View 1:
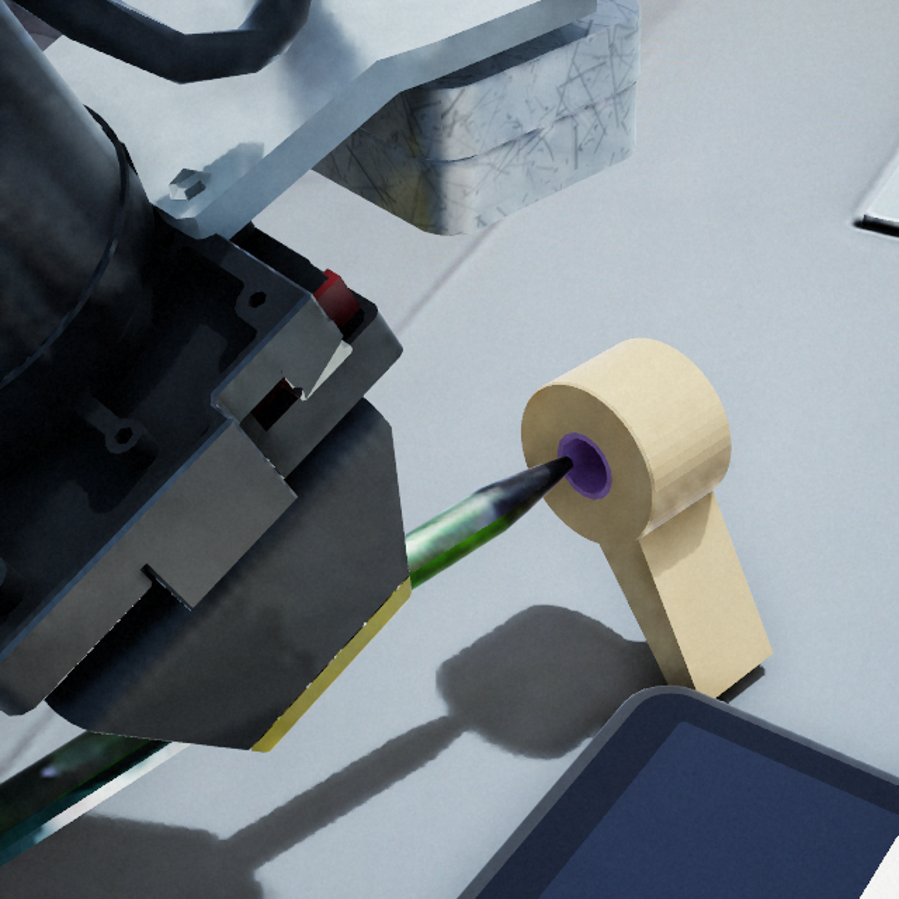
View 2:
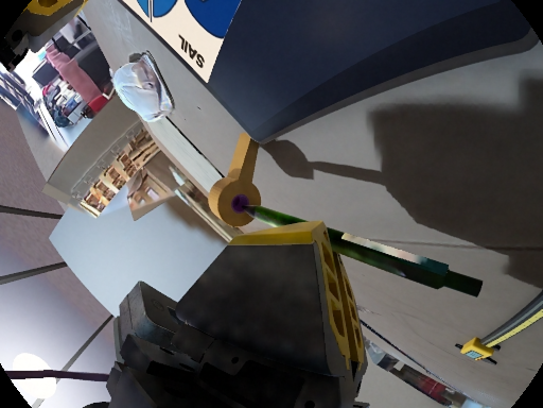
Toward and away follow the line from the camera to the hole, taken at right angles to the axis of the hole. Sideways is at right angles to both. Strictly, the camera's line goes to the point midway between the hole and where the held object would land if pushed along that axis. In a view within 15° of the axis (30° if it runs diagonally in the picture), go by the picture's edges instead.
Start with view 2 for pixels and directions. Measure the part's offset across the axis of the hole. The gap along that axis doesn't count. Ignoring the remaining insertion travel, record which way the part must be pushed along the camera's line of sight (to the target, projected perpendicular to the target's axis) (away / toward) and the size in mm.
Toward, 2 mm
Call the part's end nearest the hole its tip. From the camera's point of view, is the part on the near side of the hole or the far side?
The far side.
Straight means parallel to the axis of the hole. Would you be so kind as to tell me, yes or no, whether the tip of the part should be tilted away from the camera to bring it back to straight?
Yes
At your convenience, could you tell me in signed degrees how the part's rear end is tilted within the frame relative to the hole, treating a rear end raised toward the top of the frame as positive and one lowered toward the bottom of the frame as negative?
+4°
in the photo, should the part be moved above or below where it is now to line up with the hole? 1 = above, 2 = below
1
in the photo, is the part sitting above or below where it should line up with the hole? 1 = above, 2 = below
2
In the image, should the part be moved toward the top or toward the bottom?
Top
